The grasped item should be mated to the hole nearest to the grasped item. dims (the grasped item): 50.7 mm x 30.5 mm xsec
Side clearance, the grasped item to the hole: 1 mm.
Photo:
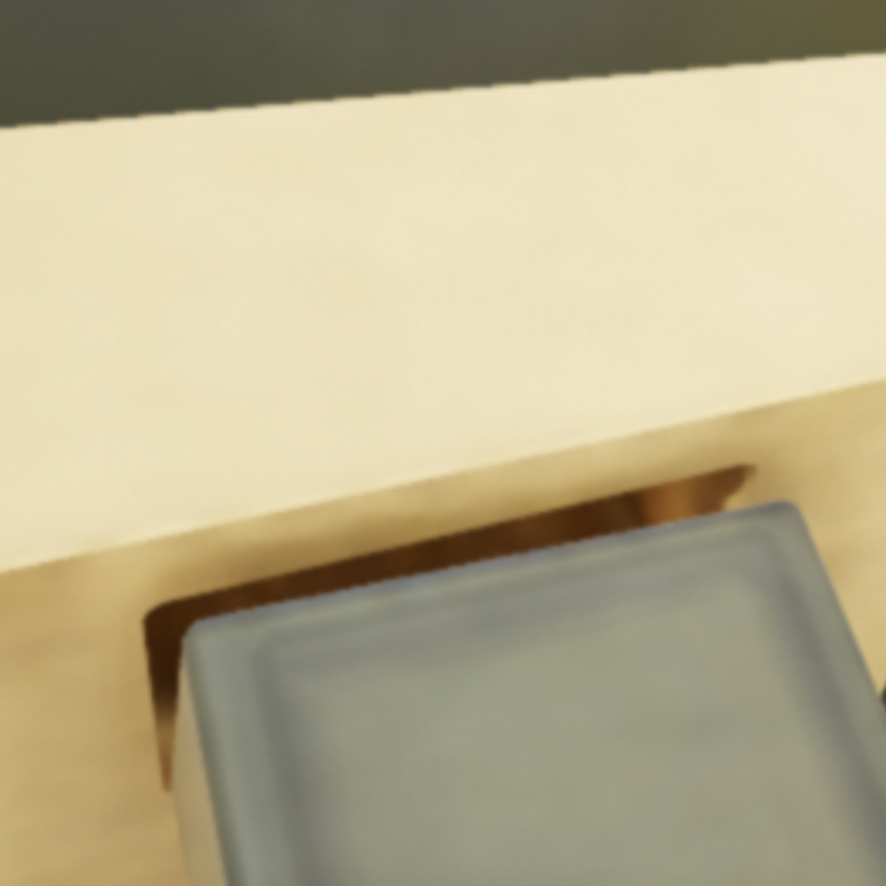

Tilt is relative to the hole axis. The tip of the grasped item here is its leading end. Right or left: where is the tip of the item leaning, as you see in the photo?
right

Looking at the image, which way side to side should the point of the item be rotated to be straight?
Left

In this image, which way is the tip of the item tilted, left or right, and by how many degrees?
Right, 3 degrees

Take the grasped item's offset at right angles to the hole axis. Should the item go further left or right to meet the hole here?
left

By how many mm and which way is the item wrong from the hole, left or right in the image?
2 mm right

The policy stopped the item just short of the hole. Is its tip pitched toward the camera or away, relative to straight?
Its tip is pitched toward the camera.

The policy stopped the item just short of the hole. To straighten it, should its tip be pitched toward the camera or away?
Its tip should be pitched away from the camera.

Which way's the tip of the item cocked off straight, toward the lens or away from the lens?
Toward

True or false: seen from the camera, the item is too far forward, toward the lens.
True

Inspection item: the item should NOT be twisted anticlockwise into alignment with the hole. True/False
False

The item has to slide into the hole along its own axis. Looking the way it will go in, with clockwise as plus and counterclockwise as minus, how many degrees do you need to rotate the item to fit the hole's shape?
-3°

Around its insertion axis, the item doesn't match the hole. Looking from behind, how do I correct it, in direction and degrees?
Counter-clockwise by 3°
